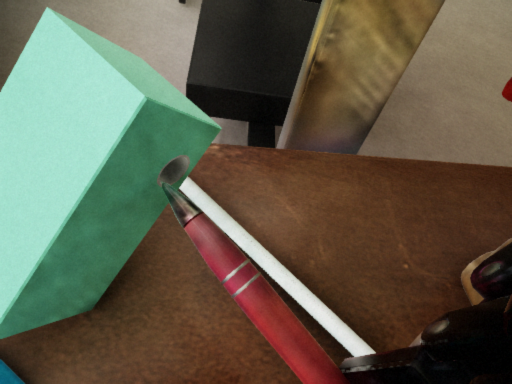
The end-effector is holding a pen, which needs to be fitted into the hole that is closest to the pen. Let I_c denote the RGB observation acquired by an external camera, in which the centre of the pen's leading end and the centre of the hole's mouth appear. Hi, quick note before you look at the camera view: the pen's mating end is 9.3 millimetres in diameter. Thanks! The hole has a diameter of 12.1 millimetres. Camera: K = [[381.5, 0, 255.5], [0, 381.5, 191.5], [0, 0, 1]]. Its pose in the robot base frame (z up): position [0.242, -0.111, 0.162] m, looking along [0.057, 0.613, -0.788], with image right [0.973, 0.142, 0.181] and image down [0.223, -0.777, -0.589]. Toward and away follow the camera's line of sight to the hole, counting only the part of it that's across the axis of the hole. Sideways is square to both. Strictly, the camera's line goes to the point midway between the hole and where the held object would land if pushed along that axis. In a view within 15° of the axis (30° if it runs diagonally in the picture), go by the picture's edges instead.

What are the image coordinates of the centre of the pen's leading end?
[161, 181]

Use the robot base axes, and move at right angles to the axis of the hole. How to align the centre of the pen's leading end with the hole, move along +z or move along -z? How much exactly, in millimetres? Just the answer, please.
-z, 2.8 mm

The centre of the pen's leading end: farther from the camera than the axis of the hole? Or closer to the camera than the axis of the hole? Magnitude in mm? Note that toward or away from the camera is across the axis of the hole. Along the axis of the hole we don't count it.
Closer, 5.6 mm

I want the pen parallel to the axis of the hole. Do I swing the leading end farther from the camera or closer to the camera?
Farther

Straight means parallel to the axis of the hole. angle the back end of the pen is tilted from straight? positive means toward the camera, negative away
-11°

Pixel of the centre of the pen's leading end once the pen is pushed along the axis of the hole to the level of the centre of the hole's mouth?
[156, 176]

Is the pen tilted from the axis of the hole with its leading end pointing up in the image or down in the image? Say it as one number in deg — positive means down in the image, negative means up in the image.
-6

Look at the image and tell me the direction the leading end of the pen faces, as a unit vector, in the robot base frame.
[-0.79, 0.58, 0.21]

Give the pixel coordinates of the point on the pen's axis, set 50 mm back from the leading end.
[262, 304]

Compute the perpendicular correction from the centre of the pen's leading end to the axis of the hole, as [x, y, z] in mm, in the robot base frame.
[4.2, 5.8, -2.8]

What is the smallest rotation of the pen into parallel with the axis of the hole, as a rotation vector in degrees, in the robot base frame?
[-7, -10, 0]

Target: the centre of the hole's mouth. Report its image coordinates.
[173, 171]

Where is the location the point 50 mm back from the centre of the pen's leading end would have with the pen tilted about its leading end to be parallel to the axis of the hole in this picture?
[273, 293]
